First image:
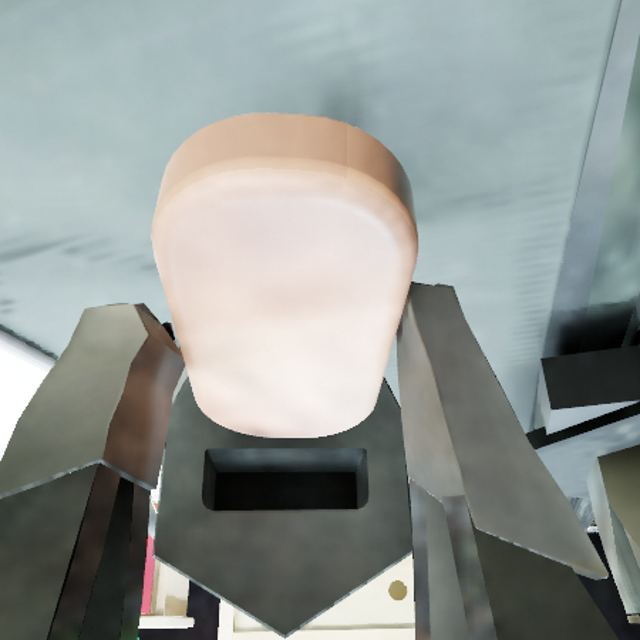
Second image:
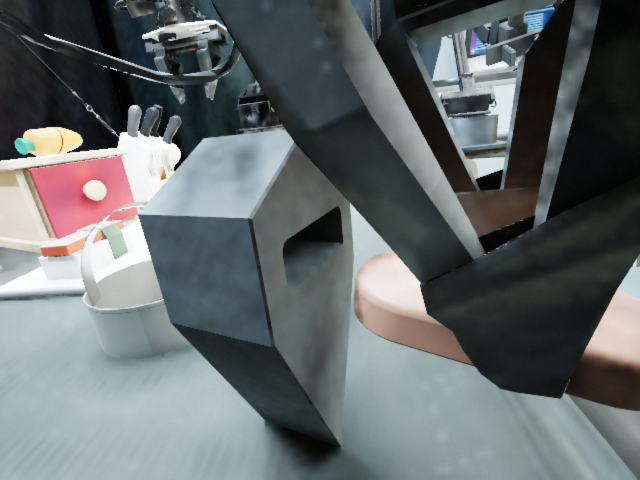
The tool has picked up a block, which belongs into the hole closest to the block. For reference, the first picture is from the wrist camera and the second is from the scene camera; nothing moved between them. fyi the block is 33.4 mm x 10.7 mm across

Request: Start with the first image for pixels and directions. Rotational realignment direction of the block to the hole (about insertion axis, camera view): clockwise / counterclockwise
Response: counterclockwise
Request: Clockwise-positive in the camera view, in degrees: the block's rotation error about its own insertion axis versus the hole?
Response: 2°
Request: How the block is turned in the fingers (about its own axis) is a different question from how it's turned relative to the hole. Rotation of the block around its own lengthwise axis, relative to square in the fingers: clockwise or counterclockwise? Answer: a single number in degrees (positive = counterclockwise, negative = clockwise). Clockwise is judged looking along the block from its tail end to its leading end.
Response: -1
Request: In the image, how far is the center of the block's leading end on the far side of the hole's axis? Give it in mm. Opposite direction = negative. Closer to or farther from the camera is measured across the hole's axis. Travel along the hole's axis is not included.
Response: 9.9
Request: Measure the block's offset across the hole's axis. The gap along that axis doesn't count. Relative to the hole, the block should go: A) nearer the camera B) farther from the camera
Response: A
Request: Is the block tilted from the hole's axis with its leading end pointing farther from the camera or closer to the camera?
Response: Closer
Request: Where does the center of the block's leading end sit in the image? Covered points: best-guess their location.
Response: (287, 417)
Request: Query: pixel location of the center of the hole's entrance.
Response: (286, 478)
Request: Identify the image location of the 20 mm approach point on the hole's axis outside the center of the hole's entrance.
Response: (286, 453)
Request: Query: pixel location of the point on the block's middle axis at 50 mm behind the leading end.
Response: (287, 250)
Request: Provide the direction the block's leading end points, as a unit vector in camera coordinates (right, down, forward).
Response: [-0.07, 0.54, 0.84]
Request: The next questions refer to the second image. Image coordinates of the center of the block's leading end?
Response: (359, 278)
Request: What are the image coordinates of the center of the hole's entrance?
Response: (317, 243)
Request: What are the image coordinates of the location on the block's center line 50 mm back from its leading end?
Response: (574, 327)
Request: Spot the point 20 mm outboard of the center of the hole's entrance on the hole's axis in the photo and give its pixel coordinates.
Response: (386, 248)
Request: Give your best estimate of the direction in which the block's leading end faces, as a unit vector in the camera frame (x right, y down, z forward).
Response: [-0.90, -0.17, 0.40]
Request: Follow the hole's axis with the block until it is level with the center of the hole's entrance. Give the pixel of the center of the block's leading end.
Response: (321, 274)
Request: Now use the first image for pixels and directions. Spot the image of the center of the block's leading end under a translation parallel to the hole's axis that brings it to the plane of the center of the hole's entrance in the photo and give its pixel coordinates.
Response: (286, 435)
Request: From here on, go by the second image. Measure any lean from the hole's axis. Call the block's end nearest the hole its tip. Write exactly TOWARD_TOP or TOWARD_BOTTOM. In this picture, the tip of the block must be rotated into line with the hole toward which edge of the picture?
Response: TOWARD_BOTTOM
